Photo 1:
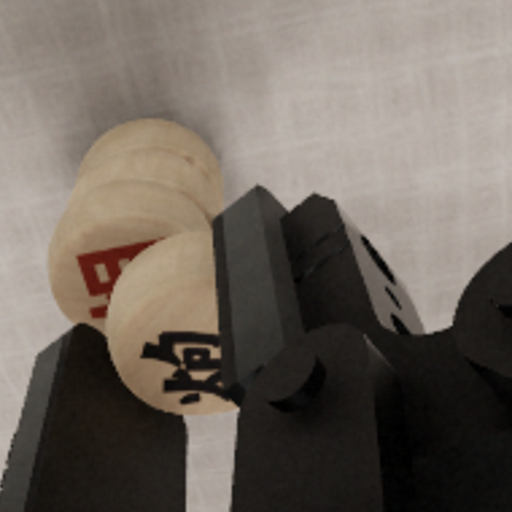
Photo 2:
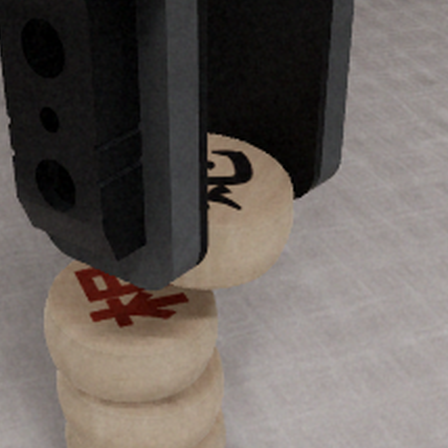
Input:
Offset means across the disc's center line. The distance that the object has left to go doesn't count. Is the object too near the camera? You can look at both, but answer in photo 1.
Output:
Yes
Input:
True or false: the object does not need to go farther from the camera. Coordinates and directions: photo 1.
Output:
False
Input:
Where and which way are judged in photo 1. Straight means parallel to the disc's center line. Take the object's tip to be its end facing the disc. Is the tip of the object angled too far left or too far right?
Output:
Too far left
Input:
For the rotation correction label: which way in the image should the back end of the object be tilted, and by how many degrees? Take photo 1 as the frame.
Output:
Left, 4°
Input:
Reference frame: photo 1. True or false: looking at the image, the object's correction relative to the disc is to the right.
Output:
False
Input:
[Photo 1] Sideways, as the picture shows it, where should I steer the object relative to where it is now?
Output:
Further left
